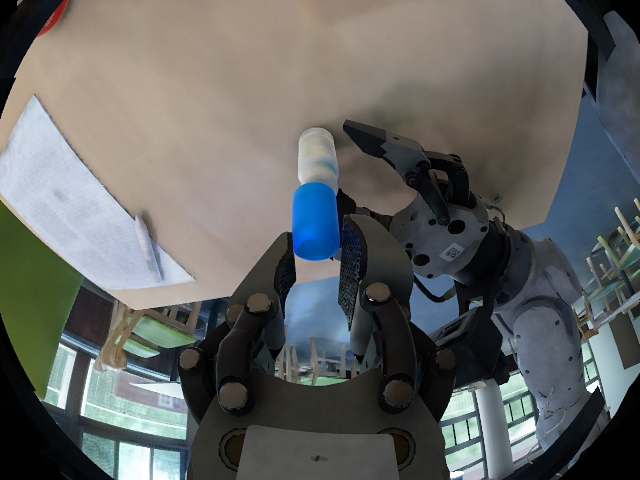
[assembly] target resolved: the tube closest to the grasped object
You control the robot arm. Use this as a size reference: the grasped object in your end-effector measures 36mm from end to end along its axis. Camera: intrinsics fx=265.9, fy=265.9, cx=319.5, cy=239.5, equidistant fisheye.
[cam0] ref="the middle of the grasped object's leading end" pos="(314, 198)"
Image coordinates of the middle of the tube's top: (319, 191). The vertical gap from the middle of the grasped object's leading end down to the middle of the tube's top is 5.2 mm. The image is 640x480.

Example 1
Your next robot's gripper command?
Swing the grasped object's tail end 3° closer to the camera, pivoting on its leading end. Shift the grasped object 3.4 mm right. Then guide it straight on.
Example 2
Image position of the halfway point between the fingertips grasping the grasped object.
(317, 235)
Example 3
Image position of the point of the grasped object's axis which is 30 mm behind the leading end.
(315, 240)
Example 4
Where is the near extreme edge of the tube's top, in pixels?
(319, 176)
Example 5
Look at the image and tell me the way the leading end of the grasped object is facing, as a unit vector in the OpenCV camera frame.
[-0.04, -0.80, 0.60]
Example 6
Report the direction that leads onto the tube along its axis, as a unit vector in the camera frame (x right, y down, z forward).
[-0.05, -0.76, 0.64]
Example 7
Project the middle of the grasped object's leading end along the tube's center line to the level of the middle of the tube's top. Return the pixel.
(313, 192)
